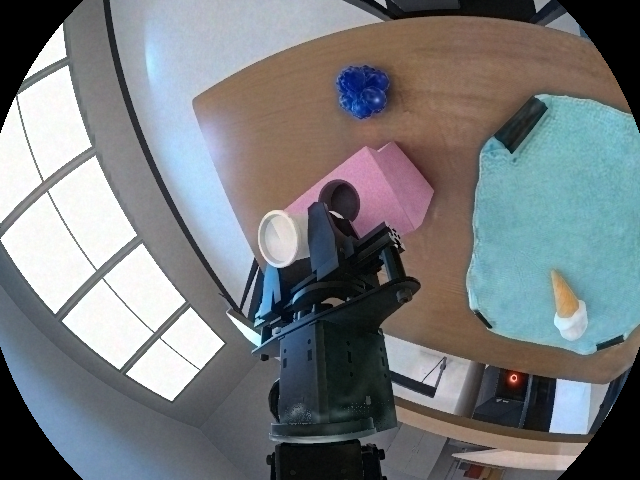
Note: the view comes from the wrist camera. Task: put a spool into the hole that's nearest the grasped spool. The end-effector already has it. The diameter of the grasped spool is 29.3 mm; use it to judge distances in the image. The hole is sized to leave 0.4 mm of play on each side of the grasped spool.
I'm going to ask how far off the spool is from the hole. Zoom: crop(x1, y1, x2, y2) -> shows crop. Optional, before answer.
crop(220, 160, 380, 320)
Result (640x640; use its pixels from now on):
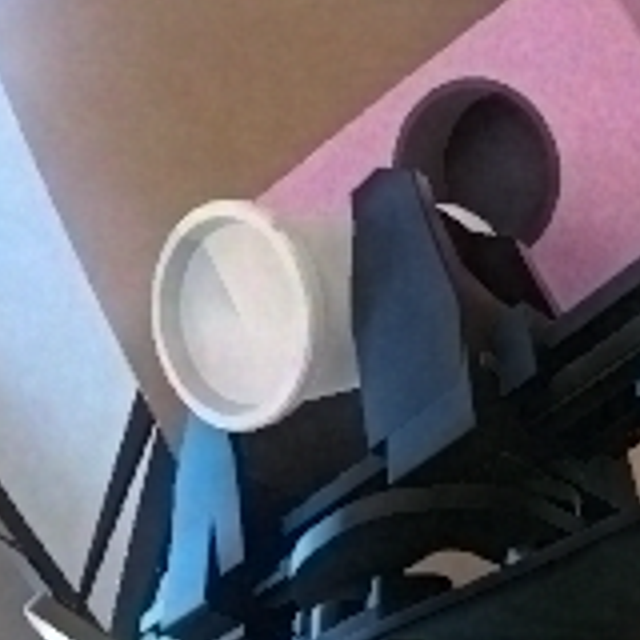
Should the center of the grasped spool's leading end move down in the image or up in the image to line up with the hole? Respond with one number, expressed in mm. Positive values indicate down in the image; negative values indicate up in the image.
-18.7
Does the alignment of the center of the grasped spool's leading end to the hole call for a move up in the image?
yes
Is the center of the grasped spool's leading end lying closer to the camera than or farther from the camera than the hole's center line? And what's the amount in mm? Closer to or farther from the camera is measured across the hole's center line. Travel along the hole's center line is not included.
4.0 mm farther
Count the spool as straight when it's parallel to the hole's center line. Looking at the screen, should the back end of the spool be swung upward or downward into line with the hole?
downward
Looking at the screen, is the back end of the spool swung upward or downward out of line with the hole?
upward
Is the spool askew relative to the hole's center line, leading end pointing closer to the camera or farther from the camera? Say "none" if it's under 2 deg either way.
none
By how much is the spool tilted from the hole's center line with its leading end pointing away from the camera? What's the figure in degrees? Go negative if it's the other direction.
-1
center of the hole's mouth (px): (472,173)
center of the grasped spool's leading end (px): (439,292)
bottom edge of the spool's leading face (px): (452,379)
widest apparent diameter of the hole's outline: 171 px
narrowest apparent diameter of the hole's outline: 150 px
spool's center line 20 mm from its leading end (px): (366,300)
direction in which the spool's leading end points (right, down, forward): [0.58, -0.08, 0.81]
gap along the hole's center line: 12.9 mm
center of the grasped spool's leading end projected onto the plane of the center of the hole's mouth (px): (475,280)
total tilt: 6 deg
